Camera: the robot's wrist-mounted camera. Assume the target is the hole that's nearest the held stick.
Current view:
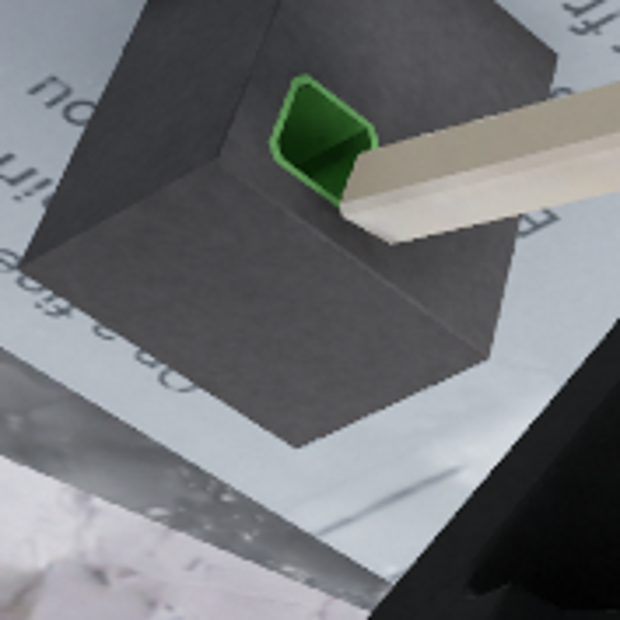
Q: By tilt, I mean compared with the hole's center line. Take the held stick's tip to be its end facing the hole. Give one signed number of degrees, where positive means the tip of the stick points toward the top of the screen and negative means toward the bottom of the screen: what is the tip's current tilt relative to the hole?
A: 8
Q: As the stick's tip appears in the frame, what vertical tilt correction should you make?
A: Tip tilted down
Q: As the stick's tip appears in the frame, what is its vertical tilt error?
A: Tip tilted up
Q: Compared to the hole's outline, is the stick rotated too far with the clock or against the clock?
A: against
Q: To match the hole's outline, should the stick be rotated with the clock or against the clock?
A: with
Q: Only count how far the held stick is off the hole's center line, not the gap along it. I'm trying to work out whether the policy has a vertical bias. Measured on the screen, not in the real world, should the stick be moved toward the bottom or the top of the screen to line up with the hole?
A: Top
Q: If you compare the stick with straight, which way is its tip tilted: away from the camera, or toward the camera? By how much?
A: Away from the camera, 12 degrees
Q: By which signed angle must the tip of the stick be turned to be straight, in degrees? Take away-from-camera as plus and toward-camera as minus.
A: -12°
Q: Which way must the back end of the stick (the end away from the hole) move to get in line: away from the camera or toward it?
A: Away from the camera
